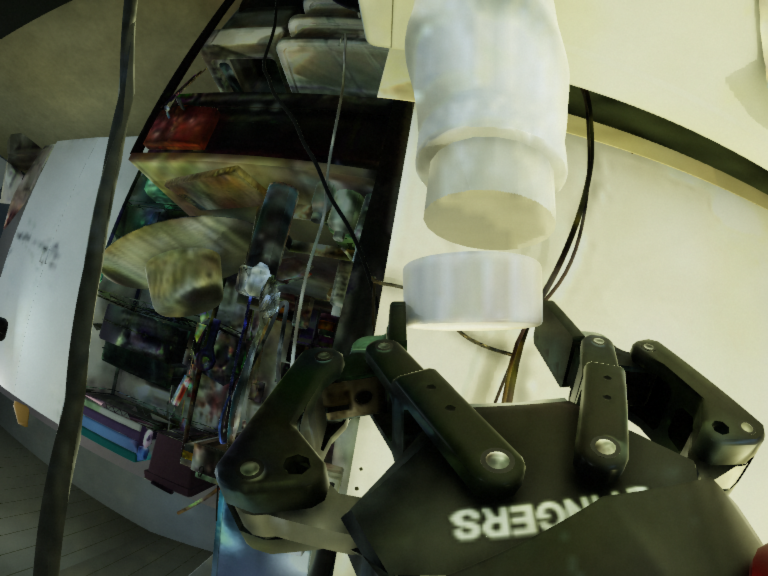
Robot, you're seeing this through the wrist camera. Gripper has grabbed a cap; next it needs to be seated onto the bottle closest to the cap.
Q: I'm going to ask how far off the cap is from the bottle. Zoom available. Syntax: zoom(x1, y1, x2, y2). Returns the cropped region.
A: zoom(310, 150, 550, 390)
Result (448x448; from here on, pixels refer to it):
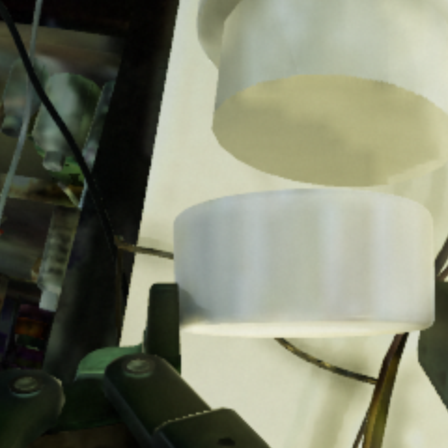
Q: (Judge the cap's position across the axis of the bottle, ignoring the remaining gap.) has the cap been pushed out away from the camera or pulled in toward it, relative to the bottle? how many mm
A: pushed out away from the camera, 17.0 mm
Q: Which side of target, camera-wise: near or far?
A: Far.
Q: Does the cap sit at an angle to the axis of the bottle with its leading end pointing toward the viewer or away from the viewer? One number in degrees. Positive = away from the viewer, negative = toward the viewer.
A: -7
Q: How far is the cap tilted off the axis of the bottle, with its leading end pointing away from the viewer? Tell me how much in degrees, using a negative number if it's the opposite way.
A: -7
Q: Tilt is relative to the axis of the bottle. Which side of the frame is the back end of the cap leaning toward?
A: Right
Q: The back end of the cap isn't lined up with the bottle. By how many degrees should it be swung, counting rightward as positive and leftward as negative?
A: -6°
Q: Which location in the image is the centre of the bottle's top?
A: [335, 139]
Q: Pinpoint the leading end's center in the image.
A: [302, 219]
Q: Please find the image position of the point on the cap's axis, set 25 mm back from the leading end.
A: [304, 324]
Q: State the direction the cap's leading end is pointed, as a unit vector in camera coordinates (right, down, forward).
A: [0.01, -0.99, 0.16]
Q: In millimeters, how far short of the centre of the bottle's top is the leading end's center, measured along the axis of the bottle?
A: 13.2 mm
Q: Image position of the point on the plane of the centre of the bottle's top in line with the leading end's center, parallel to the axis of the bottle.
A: [306, 168]
